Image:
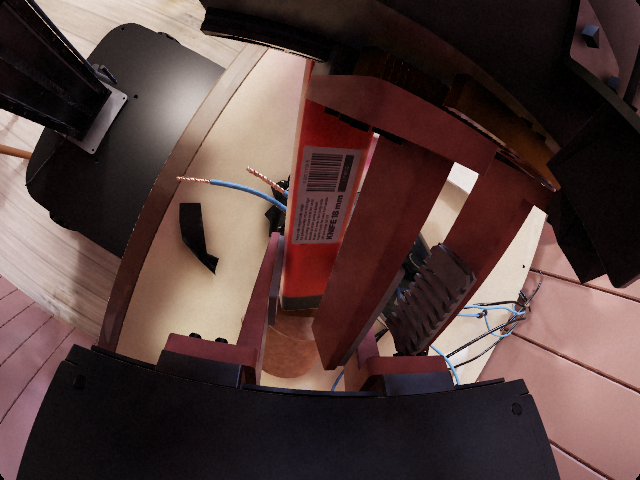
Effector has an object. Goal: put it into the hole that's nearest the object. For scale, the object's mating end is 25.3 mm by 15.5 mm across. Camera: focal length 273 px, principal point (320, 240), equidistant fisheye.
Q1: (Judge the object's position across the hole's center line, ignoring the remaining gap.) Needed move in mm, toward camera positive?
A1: 1.6 mm

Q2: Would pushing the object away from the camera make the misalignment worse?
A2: Yes

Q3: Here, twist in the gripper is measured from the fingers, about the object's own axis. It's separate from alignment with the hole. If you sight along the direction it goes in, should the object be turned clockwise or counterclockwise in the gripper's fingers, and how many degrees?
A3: Clockwise, 13 degrees

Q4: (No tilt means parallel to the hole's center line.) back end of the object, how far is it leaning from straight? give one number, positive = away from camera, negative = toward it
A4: -15°

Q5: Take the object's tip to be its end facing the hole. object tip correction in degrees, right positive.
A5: -6

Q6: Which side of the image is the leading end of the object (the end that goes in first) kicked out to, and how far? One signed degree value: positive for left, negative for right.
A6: -6°

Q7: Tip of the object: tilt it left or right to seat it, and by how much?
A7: Left by 6°
